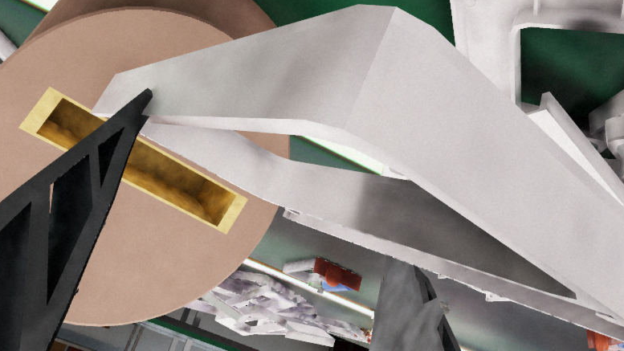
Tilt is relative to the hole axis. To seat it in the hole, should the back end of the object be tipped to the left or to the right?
left

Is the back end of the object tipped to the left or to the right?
right

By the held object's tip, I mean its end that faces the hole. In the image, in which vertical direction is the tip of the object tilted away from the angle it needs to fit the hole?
Down

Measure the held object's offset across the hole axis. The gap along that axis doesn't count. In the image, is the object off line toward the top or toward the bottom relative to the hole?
Toward the top

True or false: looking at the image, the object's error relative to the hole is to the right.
True

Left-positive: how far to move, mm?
12.1 mm

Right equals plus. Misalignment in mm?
12.1 mm
